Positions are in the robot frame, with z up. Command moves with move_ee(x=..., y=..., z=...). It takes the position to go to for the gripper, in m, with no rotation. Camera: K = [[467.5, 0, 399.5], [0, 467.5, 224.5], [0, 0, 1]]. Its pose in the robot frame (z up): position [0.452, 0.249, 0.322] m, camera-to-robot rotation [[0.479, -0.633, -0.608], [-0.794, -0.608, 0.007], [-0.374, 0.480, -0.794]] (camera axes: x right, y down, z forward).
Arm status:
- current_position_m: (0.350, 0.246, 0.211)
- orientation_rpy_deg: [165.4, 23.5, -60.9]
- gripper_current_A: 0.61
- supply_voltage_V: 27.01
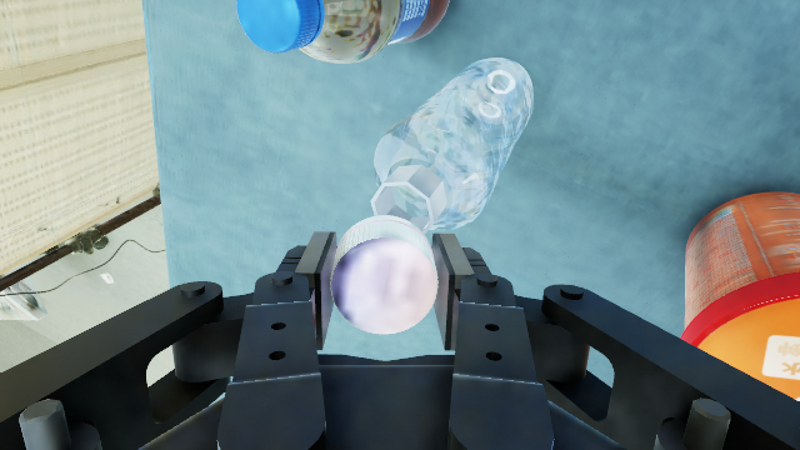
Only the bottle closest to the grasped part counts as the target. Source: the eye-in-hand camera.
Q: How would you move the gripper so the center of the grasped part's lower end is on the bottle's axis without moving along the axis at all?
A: move_ee(x=0.346, y=0.252, z=0.211)
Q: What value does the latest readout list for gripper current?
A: 0.61 A
